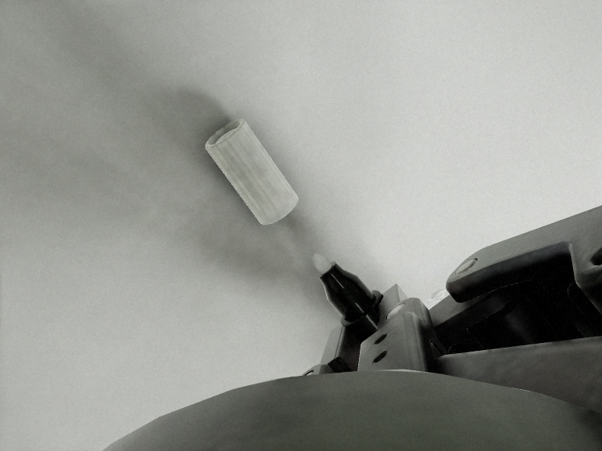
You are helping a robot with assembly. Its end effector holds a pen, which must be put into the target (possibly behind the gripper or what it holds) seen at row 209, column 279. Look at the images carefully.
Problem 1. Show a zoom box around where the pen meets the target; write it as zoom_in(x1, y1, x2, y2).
zoom_in(230, 140, 420, 330)
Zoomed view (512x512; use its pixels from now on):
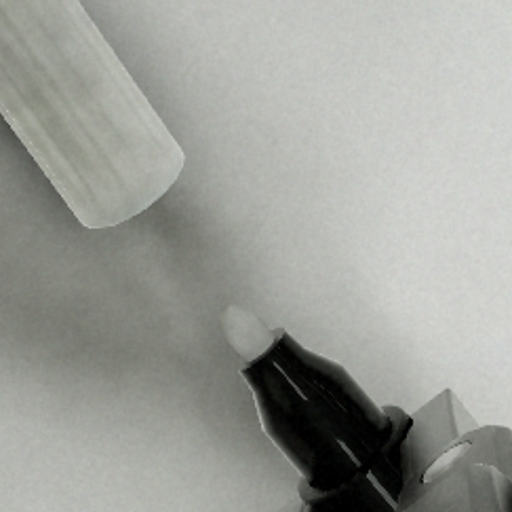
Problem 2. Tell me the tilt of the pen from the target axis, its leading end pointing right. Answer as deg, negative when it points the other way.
-5
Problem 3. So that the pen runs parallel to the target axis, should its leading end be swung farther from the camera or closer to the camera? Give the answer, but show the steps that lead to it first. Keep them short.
Leading end at (224, 306)
20 mm back along its center line: (342, 443)
If it were straight, that would be at (316, 436)
The difference has a component of 28.0 px closer to the camera
At about 5.32 px/mm, that's 28.0 / 5.32 = 5.3 mm
Its back end leans asin(5.3 / 20) = 15° that way, so its leading end points farther from the camera
Answer: closer
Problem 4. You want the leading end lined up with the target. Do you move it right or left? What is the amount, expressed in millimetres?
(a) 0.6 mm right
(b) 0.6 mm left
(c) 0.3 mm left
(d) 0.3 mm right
b
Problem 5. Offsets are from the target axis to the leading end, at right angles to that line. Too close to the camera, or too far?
Too close.
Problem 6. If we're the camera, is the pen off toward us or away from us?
toward us
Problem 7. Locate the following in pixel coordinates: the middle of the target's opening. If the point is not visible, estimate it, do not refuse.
(132, 188)
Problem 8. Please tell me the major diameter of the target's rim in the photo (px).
107
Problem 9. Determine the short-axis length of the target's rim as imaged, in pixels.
42
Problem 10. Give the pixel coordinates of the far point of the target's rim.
(120, 171)
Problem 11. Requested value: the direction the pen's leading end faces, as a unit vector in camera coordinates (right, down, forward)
[-0.64, -0.74, -0.18]
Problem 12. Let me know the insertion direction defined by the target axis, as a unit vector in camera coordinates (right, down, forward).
[-0.52, -0.74, -0.43]
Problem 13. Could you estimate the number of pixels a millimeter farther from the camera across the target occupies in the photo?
3.7
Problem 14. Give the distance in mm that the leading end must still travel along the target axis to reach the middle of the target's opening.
12.8 mm
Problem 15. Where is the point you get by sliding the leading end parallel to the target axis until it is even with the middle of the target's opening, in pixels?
(160, 216)
